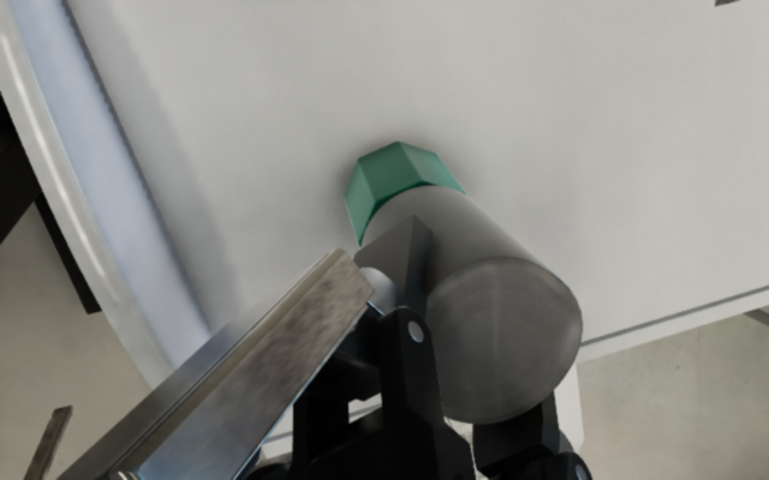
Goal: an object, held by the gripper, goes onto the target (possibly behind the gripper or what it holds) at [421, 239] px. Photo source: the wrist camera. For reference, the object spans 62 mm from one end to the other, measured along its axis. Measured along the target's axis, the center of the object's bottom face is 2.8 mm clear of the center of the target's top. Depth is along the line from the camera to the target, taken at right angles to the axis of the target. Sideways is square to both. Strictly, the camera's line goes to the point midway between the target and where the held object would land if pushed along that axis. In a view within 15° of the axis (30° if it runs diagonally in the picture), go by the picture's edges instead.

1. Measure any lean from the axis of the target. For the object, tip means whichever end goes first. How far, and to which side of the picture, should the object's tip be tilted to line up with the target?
3° to the right
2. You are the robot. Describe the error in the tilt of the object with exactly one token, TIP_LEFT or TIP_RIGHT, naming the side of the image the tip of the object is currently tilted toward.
TIP_LEFT
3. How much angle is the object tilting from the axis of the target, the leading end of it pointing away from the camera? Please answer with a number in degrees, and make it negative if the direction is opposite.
5
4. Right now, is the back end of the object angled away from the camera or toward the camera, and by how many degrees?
Toward the camera, 5 degrees
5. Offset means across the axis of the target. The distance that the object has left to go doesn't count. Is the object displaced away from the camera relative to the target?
Yes
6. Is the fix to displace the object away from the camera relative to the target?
No
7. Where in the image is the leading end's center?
(426, 249)
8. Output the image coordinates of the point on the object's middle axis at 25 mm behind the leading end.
(448, 281)
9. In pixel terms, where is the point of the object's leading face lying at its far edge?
(453, 301)
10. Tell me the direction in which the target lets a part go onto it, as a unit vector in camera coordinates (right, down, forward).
[-0.18, -0.44, 0.88]
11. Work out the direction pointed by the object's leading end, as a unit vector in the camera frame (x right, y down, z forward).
[-0.19, -0.35, 0.92]
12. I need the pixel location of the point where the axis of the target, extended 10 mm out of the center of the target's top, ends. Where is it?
(428, 253)
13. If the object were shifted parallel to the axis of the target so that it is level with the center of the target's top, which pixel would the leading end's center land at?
(424, 245)
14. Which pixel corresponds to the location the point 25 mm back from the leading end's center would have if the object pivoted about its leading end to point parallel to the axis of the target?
(447, 289)
